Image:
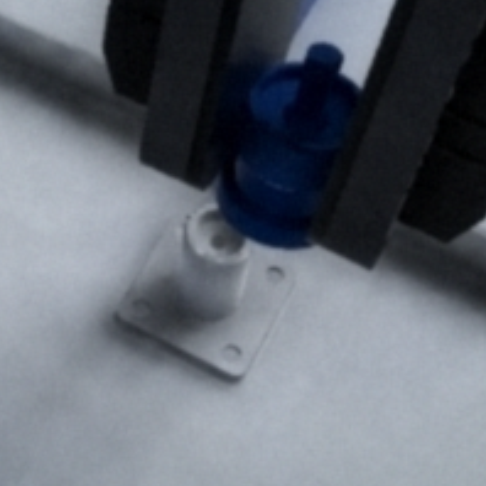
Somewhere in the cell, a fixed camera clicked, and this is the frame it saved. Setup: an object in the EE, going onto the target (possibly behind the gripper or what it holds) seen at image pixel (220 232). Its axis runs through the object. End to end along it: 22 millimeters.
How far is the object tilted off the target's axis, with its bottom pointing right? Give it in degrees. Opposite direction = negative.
-2
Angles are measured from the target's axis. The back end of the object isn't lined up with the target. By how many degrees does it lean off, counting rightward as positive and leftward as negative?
+2°
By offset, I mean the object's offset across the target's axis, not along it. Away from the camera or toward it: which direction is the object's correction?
Away from the camera.
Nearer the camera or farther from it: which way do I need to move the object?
Farther from it.
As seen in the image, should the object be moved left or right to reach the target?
Left
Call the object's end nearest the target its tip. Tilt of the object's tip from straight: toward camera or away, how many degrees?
Toward, 10°
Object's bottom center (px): [279, 201]
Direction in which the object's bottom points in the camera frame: [-0.06, 0.66, 0.75]
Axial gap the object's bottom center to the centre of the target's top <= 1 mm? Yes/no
No
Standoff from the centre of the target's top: 15.8 mm
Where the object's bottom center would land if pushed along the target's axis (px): [260, 271]
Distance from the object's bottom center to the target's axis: 6.6 mm
